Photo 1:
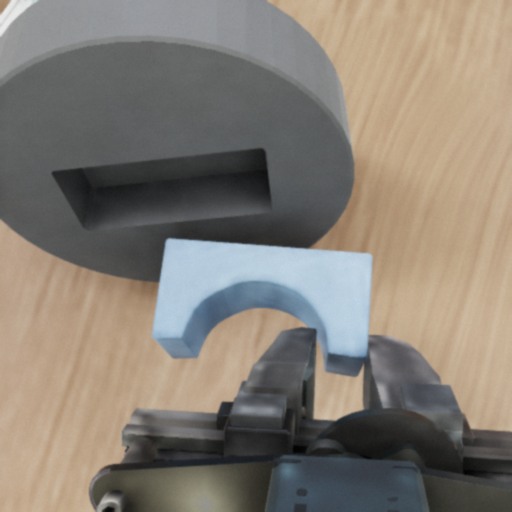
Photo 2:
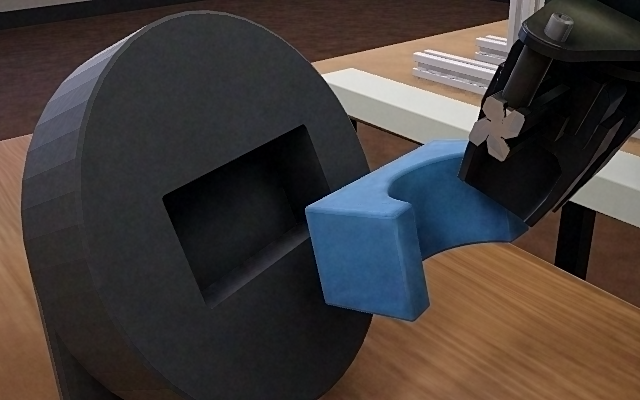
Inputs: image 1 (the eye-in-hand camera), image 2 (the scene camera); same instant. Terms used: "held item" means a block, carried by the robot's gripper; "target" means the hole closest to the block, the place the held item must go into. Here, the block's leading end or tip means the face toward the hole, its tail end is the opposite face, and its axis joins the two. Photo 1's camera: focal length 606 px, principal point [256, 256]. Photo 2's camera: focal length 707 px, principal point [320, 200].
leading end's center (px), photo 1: [269, 262]
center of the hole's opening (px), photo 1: [167, 193]
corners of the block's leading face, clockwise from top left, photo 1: [161, 236], [373, 252], [367, 285], [183, 270]
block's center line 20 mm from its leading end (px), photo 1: [261, 323]
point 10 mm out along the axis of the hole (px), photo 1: [165, 219]
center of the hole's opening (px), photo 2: [261, 207]
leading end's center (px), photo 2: [382, 215]
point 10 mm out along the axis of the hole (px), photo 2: [287, 200]
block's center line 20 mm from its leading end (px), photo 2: [436, 219]
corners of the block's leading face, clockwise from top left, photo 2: [299, 209], [433, 138], [449, 220], [324, 305]
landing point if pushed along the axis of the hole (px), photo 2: [339, 225]
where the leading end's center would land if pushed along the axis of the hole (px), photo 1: [267, 218]
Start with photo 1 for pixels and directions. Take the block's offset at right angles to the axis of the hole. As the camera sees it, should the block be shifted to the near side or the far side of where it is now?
the near side
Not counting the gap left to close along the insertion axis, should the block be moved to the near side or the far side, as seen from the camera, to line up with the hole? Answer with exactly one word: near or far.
near
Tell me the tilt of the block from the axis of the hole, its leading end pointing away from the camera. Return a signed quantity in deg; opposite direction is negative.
-11.6
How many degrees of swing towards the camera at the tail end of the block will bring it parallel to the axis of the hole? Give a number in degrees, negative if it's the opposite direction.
11.6
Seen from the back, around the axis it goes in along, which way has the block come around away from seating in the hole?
Clockwise
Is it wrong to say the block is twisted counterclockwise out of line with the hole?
Yes
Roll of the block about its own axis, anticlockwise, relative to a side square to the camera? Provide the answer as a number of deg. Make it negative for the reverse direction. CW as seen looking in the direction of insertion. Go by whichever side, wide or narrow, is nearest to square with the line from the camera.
8.2
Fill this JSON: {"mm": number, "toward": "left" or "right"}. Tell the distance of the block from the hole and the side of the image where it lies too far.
{"mm": 32, "toward": "right"}
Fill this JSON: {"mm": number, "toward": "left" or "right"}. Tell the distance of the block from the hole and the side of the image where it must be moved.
{"mm": 32, "toward": "left"}
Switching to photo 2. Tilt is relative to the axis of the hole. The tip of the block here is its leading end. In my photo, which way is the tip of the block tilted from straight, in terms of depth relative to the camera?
Away from the camera
